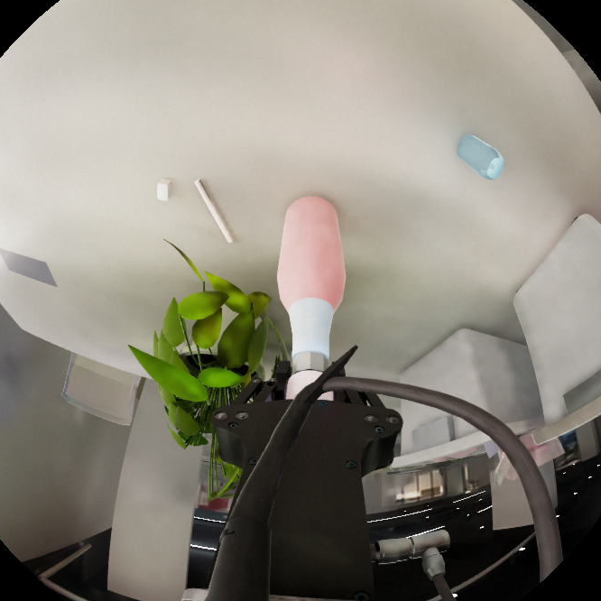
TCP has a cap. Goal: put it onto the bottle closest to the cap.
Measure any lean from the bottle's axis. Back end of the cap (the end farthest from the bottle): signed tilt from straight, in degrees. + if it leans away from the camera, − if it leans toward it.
-15.0°
